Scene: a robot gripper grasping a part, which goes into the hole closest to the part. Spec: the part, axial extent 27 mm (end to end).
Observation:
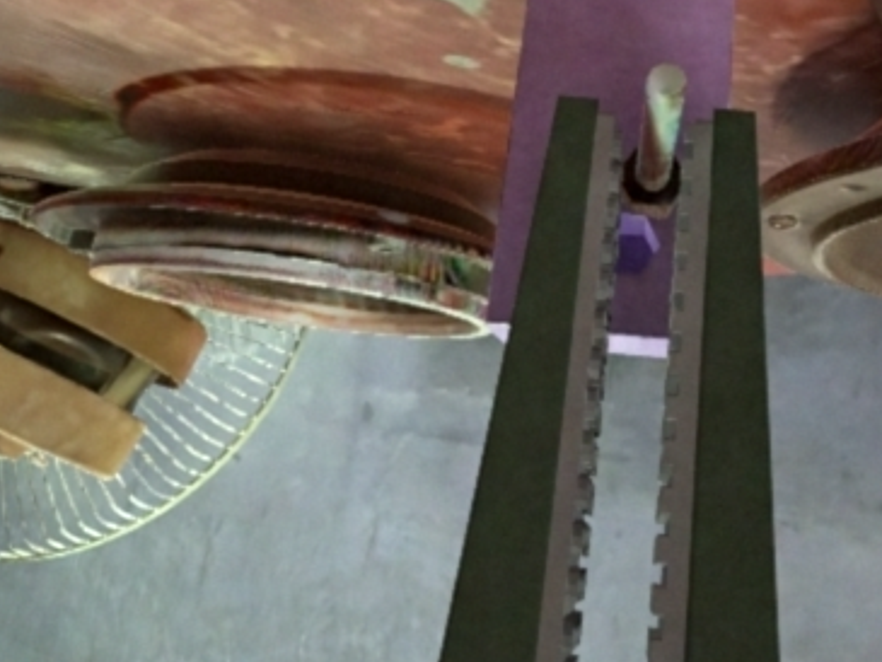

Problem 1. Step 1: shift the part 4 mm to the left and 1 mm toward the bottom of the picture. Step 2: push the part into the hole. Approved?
Not yet. Tilt the part's rear end 3° to the left and 10° toward the bottom of the picture, pivoting on its leading end. Then make that move, and push it straight in.
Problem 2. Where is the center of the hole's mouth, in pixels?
(625, 243)
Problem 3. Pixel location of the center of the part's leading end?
(650, 189)
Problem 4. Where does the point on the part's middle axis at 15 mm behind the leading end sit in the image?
(655, 132)
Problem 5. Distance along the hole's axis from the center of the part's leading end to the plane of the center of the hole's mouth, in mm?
Hard to tell from nearly end-on: probably 22 to 38 mm. A look from the side would settle it.
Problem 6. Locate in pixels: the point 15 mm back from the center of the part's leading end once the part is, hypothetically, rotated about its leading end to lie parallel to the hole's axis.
(649, 155)
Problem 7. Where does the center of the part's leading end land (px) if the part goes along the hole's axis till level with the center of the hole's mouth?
(651, 232)
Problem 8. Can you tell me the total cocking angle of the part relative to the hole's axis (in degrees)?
11°
